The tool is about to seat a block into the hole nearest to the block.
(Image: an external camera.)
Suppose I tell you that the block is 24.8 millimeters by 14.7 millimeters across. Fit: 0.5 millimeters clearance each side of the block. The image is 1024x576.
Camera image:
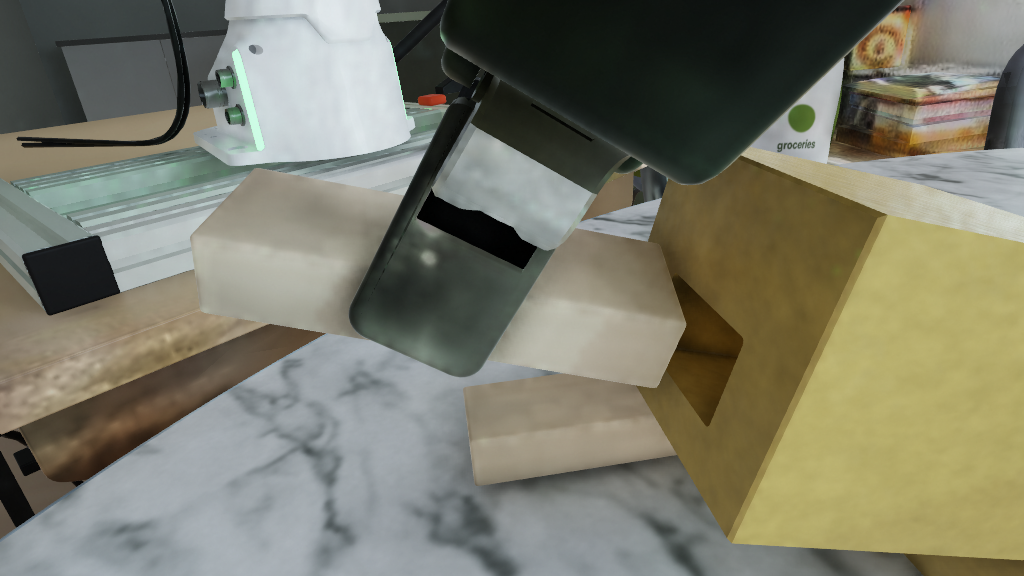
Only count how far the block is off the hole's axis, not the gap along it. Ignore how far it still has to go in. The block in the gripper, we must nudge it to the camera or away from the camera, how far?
To the camera, 6.8 mm.
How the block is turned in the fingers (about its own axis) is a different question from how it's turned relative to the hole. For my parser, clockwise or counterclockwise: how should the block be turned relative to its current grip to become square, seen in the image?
counterclockwise
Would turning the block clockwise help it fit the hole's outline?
No.
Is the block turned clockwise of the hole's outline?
Yes.
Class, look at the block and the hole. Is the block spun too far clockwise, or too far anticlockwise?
clockwise
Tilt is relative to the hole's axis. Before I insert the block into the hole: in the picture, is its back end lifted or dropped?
Lifted
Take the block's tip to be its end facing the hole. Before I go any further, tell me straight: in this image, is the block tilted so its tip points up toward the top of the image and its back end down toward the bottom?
No
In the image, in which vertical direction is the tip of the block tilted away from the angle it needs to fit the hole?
Down
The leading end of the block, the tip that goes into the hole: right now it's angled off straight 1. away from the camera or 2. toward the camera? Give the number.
2
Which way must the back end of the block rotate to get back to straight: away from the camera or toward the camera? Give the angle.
Toward the camera, 8°
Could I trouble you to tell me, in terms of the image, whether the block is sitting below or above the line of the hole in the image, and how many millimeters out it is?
Above, 4.5 mm
